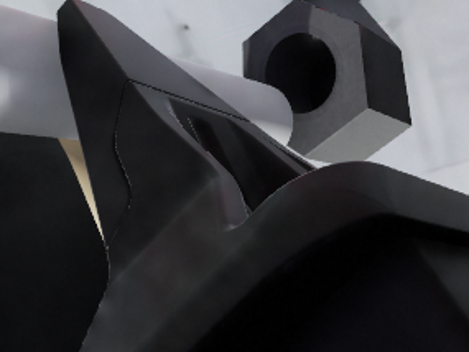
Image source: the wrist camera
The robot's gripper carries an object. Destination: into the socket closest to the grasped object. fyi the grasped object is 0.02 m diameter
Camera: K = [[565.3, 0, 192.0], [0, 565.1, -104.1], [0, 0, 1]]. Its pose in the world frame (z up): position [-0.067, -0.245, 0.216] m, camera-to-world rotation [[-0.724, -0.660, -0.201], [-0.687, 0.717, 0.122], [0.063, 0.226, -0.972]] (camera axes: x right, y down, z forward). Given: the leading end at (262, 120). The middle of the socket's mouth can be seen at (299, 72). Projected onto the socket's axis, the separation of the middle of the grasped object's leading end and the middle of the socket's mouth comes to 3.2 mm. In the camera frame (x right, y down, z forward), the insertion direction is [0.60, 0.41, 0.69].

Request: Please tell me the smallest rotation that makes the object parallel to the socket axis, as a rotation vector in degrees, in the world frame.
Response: [0, 3, 0]
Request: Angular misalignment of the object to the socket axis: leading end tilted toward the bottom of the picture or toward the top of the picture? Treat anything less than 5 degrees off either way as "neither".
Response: neither
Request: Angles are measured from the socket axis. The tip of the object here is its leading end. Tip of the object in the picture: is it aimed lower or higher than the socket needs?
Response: higher
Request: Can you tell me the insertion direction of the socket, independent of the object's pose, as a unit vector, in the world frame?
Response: [-0.84, -0.03, -0.53]
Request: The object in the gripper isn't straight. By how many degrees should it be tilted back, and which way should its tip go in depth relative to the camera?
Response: 2°, tip toward the camera
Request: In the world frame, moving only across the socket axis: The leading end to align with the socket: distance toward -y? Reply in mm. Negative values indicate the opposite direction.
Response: +16.7
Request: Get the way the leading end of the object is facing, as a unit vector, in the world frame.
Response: [-0.82, -0.03, -0.58]
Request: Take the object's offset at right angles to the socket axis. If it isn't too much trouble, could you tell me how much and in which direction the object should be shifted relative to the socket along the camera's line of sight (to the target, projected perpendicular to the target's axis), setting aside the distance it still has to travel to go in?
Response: 5.6 mm toward the camera
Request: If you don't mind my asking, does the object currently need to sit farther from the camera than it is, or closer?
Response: closer
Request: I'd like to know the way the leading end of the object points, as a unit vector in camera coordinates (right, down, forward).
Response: [0.58, 0.39, 0.72]
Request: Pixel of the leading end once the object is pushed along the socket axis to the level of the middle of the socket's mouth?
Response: (267, 122)
